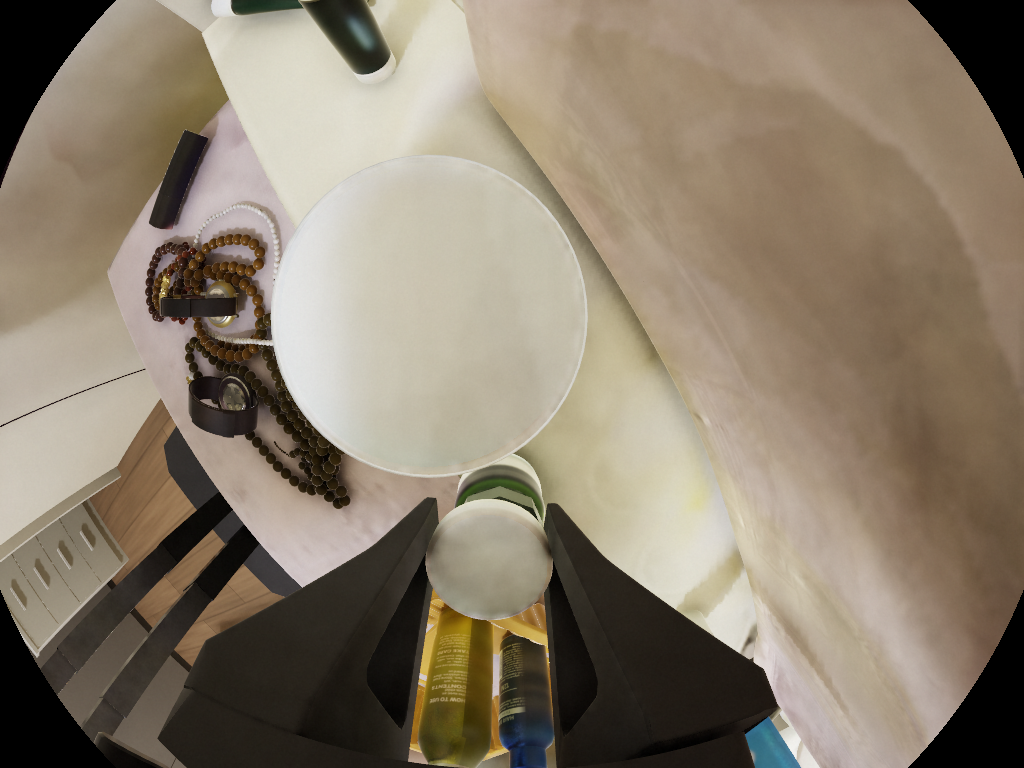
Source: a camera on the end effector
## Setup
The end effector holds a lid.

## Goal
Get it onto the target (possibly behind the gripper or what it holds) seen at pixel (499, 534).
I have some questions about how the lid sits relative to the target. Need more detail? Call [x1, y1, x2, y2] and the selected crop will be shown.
[360, 440, 590, 670]
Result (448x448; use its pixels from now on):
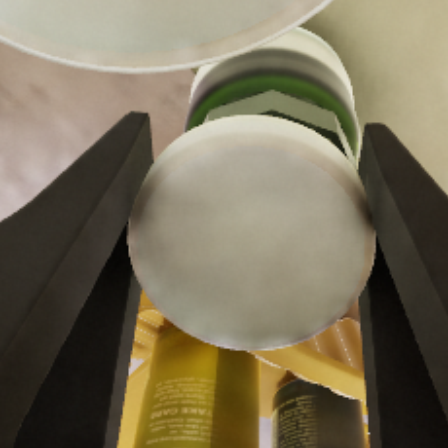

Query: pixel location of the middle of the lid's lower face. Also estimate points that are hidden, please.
x=253, y=224

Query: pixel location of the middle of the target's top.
x=271, y=184

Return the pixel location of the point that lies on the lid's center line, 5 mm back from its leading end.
x=251, y=239

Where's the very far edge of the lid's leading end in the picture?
x=251, y=322

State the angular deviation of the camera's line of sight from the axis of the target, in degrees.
37

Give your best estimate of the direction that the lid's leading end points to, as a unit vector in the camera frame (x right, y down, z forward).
[-0.02, 0.04, 1.00]

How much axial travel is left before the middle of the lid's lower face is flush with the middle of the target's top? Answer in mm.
12.5 mm

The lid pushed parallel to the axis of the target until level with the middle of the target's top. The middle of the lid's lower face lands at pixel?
x=255, y=173

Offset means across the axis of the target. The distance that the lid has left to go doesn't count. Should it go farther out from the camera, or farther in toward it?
Farther out from the camera, 2.0 mm.

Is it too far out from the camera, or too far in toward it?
Too far in toward the camera, 2.0 mm.

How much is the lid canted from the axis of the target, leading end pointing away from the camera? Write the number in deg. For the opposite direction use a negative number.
16

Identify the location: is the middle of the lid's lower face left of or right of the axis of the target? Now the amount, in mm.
2.5 mm left

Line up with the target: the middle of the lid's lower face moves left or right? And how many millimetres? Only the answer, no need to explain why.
2.5 mm right
